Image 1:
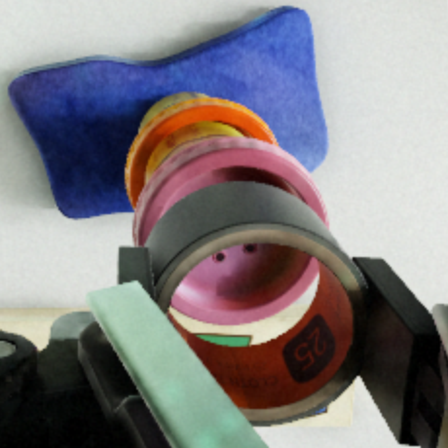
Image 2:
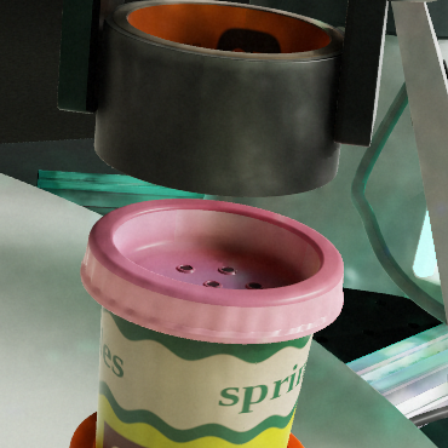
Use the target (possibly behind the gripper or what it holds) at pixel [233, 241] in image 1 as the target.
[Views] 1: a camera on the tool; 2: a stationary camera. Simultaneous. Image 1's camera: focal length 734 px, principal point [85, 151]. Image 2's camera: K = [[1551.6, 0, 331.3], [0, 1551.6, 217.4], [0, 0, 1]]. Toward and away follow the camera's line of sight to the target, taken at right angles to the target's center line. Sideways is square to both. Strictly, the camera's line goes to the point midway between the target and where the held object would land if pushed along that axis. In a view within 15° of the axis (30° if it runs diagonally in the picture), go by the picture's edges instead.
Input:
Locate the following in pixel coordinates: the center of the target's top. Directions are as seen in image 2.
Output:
[217, 241]
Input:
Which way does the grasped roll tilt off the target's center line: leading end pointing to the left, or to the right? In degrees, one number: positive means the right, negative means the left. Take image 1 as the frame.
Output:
1
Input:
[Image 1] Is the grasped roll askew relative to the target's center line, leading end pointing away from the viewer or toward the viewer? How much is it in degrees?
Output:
away, 1°
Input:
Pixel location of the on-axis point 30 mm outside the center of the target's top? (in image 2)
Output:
[235, 94]
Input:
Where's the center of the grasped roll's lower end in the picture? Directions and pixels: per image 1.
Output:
[238, 274]
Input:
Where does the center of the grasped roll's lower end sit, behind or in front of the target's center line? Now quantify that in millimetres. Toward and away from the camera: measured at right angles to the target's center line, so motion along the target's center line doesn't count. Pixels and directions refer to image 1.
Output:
behind, 0.1 mm
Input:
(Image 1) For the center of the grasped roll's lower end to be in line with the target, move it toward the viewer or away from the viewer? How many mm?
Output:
toward, 0.1 mm
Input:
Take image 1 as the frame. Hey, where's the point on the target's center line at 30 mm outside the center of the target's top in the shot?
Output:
[258, 294]
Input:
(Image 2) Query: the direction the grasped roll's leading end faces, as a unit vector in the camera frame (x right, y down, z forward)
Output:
[-0.12, 0.93, 0.34]
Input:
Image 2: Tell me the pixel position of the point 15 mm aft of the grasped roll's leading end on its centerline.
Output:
[224, 81]
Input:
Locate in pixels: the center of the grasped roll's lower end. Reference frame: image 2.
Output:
[216, 157]
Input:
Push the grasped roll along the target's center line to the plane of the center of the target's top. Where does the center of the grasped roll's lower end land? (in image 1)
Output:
[225, 245]
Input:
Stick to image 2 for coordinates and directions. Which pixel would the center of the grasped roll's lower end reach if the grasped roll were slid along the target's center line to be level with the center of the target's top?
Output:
[206, 242]
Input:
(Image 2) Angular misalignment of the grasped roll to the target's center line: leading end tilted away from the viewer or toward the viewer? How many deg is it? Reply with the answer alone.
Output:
toward, 1°
